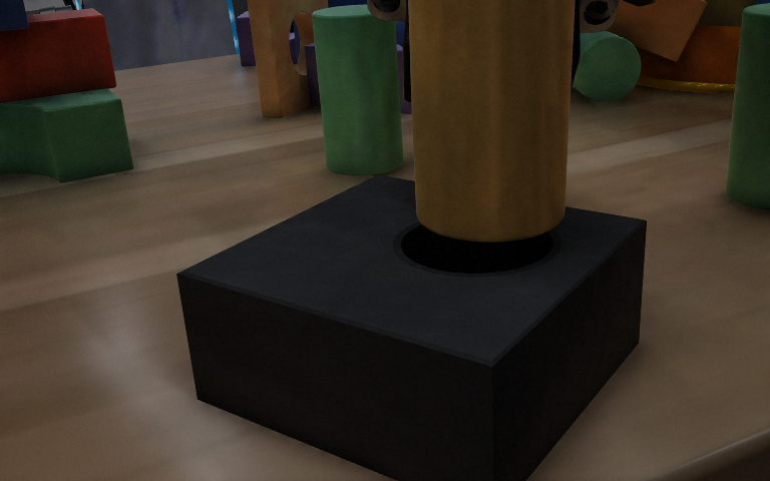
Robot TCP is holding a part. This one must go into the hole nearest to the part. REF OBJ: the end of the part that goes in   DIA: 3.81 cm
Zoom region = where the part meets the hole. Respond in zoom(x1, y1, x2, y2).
zoom(280, 0, 670, 390)
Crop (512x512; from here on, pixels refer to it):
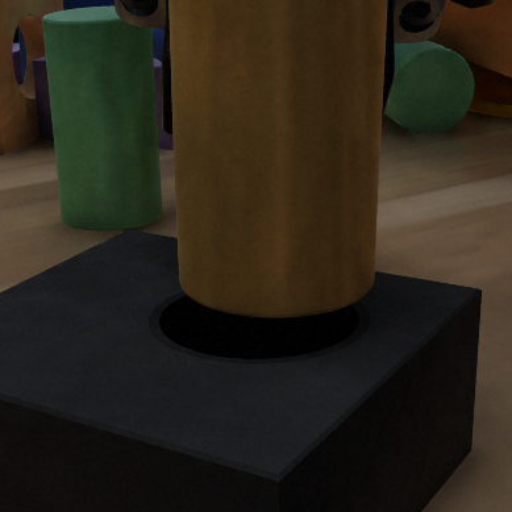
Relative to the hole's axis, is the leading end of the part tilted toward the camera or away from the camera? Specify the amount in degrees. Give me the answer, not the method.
Away, 0.7 degrees
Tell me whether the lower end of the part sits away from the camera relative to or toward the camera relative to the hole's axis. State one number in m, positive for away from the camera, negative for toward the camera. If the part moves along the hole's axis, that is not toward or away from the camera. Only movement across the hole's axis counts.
0.0024
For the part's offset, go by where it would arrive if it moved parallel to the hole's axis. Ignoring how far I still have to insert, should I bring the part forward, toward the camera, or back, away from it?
I should bring it forward.
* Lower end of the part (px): [275, 281]
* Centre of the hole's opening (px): [258, 317]
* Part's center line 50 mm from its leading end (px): [275, 21]
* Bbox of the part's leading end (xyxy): [179, 248, 374, 319]
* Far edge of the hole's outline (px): [258, 281]
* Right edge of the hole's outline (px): [359, 316]
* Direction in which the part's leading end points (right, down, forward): [0.05, 0.92, 0.40]
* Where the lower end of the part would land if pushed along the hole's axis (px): [276, 312]
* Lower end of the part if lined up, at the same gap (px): [257, 286]
